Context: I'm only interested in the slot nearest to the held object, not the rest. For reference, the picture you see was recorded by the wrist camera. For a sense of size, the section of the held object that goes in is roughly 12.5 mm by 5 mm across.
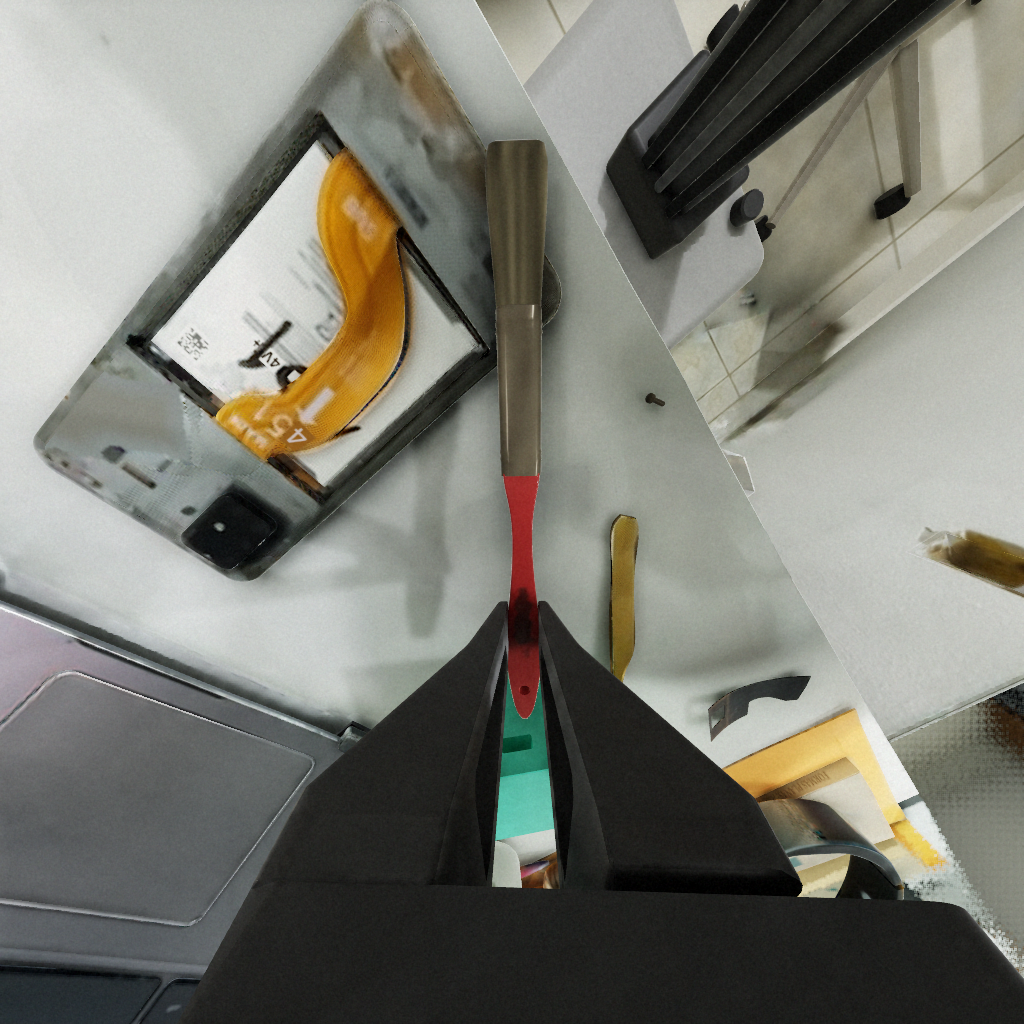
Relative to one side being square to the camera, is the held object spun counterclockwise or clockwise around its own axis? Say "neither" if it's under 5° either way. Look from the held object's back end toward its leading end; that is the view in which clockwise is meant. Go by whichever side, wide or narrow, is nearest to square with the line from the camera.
neither
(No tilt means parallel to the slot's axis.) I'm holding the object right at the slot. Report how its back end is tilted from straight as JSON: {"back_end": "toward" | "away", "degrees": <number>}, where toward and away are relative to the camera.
{"back_end": "away", "degrees": 8}
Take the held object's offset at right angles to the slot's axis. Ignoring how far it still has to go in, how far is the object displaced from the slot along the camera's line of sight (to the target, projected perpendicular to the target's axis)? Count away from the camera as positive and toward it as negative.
+1.7 mm
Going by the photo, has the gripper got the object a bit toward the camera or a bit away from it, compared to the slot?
A bit away from the camera, 1.7 mm.
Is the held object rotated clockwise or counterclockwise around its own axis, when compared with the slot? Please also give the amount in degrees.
Clockwise, 8°
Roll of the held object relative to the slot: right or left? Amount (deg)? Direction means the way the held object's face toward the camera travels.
Left, 8°
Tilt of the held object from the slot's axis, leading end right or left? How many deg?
0°
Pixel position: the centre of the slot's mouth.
(516, 743)
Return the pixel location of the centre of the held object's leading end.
(524, 713)
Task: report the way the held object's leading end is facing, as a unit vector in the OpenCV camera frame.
[0.03, 0.96, 0.28]
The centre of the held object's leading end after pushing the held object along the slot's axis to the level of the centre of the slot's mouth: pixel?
(525, 739)
